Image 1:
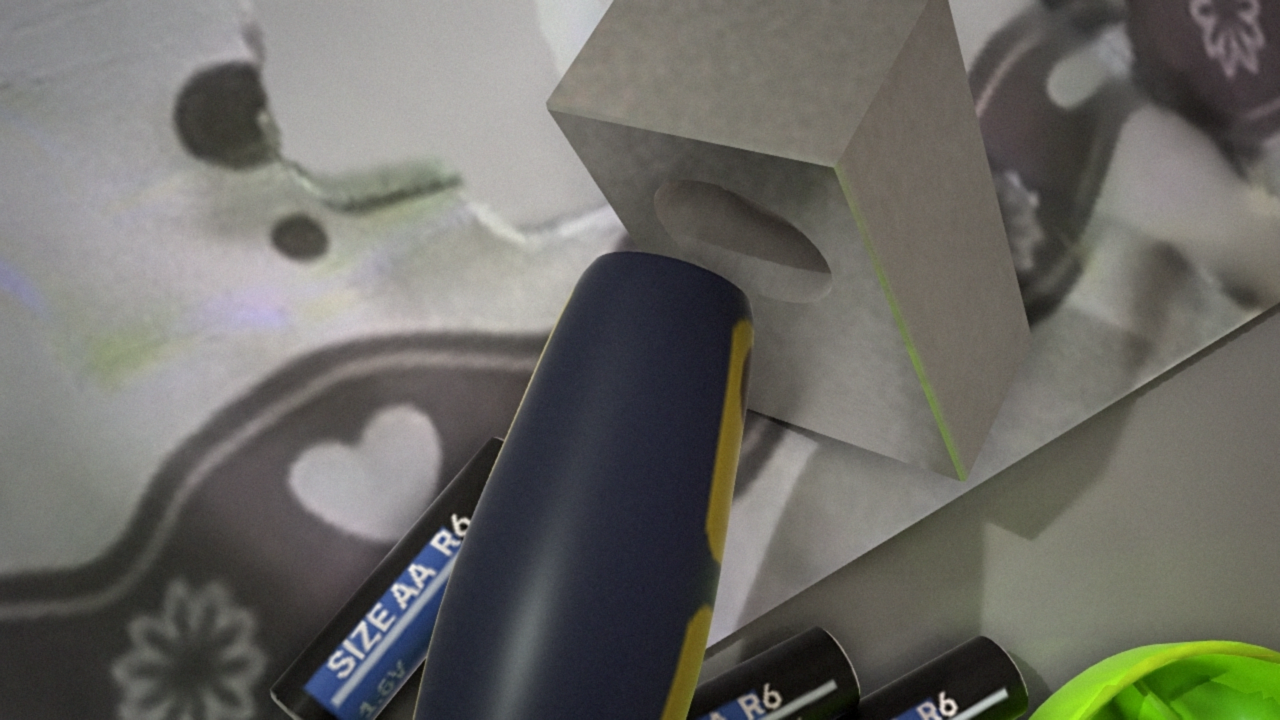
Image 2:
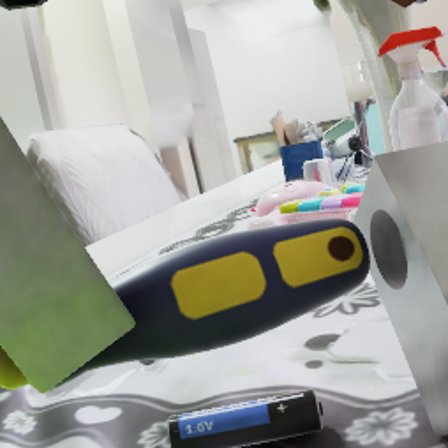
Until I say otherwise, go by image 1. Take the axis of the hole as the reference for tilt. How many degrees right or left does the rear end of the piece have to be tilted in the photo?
14° left.
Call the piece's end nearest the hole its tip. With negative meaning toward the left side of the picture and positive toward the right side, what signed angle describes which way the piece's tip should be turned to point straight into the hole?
+14°
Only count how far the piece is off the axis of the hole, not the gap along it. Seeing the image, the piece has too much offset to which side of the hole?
The left
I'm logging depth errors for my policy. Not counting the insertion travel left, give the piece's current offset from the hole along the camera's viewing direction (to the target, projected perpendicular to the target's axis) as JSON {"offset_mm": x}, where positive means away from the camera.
{"offset_mm": -1.6}
